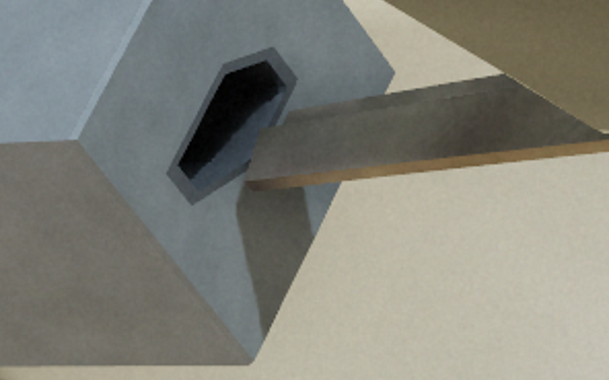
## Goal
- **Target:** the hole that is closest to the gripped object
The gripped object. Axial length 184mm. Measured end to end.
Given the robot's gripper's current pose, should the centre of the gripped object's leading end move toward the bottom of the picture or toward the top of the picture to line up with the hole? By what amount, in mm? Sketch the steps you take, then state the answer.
Leading end at (263, 152), hole at (233, 125)
Gap along the axis ≈ 0.5 mm
Pushed straight in, it lands at (258, 152)
Its miss has a component of 27.7 px toward the bottom of the picture
Scale that way ≈ 11.79 px/mm
Offset = 27.7 / 11.79 = 2.3 mm
Answer: 2.3 mm up
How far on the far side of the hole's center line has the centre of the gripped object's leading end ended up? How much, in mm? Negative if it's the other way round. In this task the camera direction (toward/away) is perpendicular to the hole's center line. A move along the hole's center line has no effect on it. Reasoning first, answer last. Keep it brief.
Leading end at (263, 152), hole at (233, 125)
Gap along the axis ≈ 0.5 mm
Pushed straight in, it lands at (258, 152)
Its miss has a component of 23.7 px to the far side
Scale that way ≈ 7.43 px/mm
Offset = 23.7 / 7.43 = 3.2 mm
Answer: 3.2
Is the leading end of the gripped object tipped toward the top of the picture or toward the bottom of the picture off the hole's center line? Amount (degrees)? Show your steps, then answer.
Leading end at (263, 152)
30 mm back along its center line: (536, 111)
If it were straight, that would be at (551, 141)
The difference has a component of 30.5 px toward the top of the picture
At about 12.33 px/mm, that's 30.5 / 12.33 = 2.5 mm
Its back end leans asin(2.5 / 30) = 5° that way, so its leading end points toward the bottom of the picture
Answer: 5 degrees down
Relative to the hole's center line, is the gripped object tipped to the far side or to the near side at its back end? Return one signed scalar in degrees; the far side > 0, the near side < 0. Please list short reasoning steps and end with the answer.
If it were straight, the gripped object would be seen about 51° from end-on
It's seen about 48° from end-on
Its back end leans 51 - 48 = 3° to the near side, so its leading end points to the far side
Answer: -3
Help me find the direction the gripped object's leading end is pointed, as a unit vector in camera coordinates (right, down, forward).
[-0.76, 0.15, 0.63]
